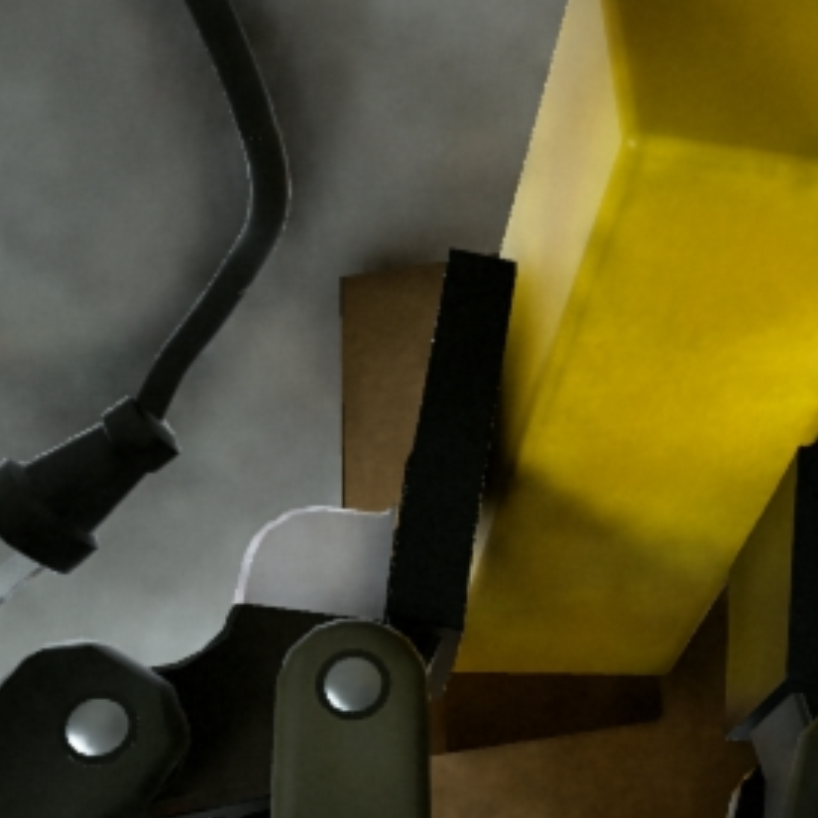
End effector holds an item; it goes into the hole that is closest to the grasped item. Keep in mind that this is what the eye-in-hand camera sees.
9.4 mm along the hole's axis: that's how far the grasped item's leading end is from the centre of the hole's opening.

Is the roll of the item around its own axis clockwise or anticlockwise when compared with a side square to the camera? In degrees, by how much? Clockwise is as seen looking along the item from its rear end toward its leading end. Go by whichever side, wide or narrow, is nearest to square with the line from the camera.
anticlockwise, 25°

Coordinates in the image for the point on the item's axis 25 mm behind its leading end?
(599, 466)

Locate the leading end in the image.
(550, 579)

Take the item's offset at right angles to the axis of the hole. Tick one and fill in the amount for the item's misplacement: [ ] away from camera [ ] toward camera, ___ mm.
Away from camera, 1 mm

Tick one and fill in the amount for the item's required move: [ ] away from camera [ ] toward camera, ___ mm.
Toward camera, 1 mm

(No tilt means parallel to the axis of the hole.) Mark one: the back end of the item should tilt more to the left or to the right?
left

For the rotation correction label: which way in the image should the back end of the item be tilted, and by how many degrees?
Left, 20°

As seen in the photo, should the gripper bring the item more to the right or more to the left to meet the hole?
It should bring it more to the left.

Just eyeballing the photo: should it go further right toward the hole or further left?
It should go further left.

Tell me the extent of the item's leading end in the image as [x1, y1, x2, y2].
[434, 484, 670, 677]

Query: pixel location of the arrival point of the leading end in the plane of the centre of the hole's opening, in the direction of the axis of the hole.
(561, 615)
